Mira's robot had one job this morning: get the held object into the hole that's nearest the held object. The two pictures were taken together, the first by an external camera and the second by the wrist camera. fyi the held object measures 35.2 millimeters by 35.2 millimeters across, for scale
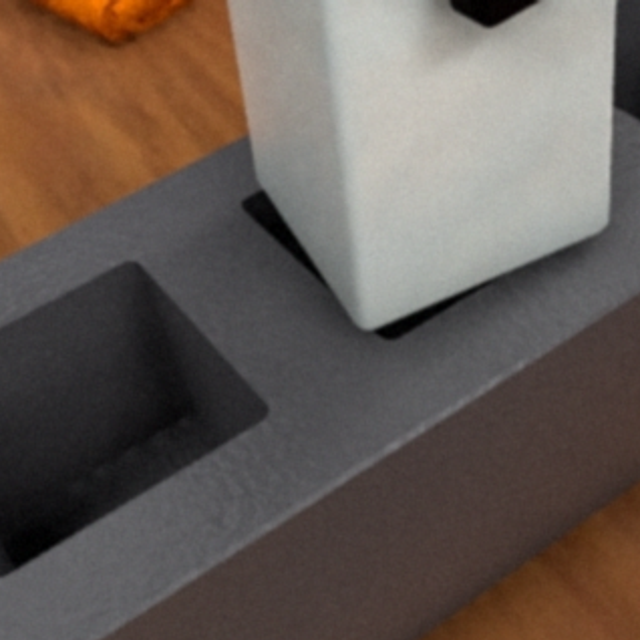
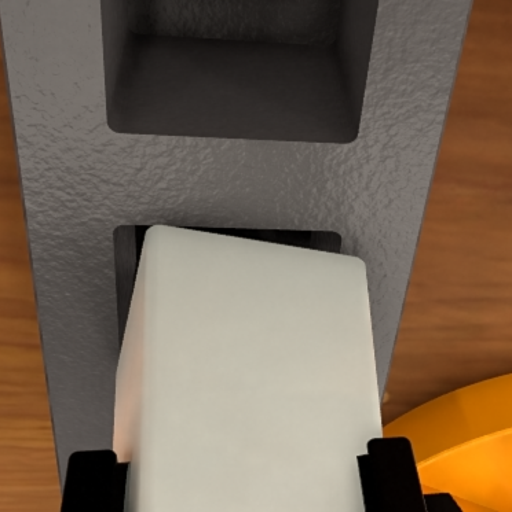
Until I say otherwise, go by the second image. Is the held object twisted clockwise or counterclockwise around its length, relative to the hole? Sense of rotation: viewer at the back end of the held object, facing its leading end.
clockwise

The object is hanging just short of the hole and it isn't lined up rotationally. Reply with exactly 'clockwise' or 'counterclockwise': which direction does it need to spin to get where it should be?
counterclockwise

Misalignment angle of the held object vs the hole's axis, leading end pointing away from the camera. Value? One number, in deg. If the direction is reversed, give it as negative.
-0.8

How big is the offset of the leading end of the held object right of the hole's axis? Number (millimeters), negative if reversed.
2
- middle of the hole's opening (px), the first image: [416, 206]
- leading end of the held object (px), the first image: [424, 203]
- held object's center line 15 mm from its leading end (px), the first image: [416, 103]
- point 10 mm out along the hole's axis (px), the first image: [411, 142]
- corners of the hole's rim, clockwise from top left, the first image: [235, 203], [438, 95], [609, 210], [388, 344]
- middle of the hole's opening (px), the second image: [225, 311]
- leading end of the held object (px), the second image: [236, 317]
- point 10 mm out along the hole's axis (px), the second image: [225, 354]
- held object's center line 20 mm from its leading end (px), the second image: [238, 410]
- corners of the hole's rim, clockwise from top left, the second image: [112, 224], [343, 231], [319, 383], [121, 382]
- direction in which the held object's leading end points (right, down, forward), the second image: [-0.10, -0.63, 0.77]
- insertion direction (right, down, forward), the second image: [-0.10, -0.62, 0.78]
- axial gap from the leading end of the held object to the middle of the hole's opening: 1 mm
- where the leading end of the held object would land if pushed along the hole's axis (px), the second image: [236, 311]
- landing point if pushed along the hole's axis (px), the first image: [424, 212]

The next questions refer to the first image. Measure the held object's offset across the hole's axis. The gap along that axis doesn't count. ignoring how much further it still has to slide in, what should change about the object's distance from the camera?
make it farther

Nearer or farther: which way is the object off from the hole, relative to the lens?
Nearer

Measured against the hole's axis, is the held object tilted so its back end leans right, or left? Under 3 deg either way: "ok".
ok
